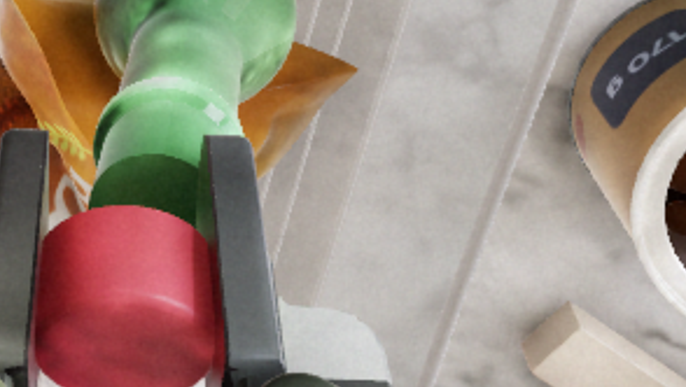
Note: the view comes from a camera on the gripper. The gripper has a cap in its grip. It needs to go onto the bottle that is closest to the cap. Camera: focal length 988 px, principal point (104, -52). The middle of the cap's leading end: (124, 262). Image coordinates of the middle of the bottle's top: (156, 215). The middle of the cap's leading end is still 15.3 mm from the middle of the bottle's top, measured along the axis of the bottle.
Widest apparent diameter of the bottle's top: 140 px
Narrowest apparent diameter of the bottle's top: 119 px
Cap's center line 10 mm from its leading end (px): (123, 327)
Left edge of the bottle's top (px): (88, 199)
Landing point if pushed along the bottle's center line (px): (138, 201)

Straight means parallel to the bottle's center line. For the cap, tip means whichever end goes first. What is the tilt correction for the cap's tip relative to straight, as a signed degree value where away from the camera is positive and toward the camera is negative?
+16.7°

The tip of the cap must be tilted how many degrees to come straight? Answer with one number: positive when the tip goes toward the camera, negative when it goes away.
-16.7°

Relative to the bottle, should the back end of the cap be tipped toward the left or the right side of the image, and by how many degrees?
Toward the left side, 9.1 degrees

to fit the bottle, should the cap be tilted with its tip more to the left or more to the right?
right

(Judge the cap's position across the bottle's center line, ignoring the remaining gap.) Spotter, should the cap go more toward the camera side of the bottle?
No

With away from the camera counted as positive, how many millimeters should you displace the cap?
1.7 mm

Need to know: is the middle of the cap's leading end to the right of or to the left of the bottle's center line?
Left
